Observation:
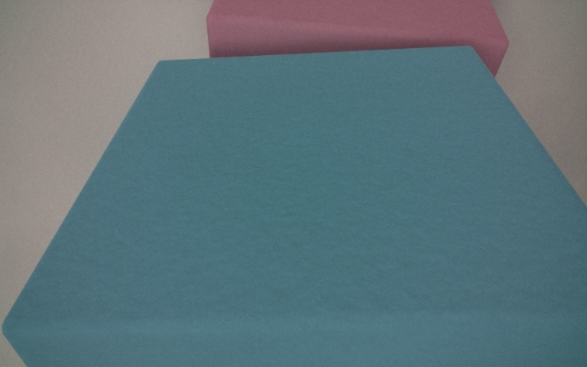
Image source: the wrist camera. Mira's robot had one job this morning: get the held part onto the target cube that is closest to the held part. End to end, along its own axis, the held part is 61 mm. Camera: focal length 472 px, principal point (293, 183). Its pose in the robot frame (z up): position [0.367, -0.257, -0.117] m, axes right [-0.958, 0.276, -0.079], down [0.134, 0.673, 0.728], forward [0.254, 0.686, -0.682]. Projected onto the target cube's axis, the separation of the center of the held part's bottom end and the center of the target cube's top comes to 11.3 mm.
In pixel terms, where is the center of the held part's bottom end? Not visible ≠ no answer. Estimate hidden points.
(316, 176)
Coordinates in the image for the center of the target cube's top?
(339, 143)
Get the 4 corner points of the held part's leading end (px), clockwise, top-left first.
(155, 58), (473, 42), (433, 263), (208, 269)
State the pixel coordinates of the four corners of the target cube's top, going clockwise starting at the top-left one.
(202, 14), (514, 40), (432, 231), (222, 211)
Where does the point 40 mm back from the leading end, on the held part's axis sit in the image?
(321, 327)
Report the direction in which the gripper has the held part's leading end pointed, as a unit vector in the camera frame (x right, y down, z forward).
[0.02, -0.62, 0.79]
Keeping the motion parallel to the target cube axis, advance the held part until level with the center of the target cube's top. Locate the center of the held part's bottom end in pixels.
(318, 143)
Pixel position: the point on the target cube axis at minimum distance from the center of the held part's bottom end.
(338, 177)
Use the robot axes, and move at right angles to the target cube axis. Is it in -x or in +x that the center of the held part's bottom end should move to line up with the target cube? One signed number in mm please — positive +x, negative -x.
-5
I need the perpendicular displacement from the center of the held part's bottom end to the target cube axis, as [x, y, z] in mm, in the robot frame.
[-4.9, 1.0, 0.0]
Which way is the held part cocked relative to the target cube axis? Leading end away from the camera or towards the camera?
away
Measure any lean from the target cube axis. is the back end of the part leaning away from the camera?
no
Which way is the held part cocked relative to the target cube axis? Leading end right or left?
left
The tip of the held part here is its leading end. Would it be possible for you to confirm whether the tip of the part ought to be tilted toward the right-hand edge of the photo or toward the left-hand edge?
It ought to be tilted toward the right-hand edge.
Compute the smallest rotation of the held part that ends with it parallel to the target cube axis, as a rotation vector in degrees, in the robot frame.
[-8, 6, 0]
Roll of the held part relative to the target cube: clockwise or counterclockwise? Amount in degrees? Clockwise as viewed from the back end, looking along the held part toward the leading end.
counterclockwise, 6°
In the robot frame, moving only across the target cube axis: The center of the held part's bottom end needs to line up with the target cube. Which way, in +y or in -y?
+y
